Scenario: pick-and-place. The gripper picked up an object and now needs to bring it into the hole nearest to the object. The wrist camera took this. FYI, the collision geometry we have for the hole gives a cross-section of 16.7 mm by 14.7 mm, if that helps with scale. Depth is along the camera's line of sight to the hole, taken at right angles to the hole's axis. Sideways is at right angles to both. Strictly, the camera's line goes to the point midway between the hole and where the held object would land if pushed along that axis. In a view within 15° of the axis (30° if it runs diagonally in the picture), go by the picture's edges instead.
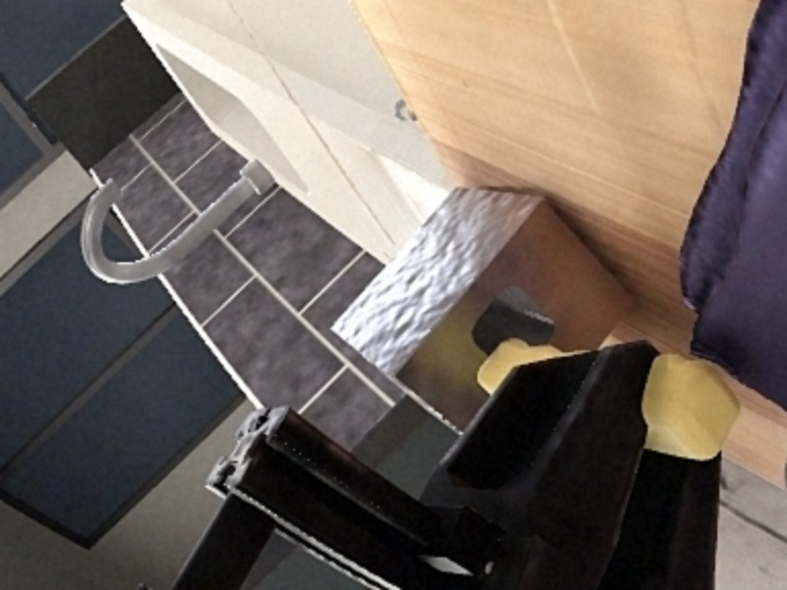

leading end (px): [507, 376]
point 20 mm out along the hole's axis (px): [569, 355]
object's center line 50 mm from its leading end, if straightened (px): [677, 460]
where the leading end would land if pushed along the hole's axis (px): [498, 371]
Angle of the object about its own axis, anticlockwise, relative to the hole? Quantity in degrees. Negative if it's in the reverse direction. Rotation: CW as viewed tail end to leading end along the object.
-2
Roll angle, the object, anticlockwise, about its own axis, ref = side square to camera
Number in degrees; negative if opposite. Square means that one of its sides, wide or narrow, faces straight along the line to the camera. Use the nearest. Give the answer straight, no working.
-28
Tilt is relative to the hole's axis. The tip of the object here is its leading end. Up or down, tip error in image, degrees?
Down 9°
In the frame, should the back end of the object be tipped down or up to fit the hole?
down
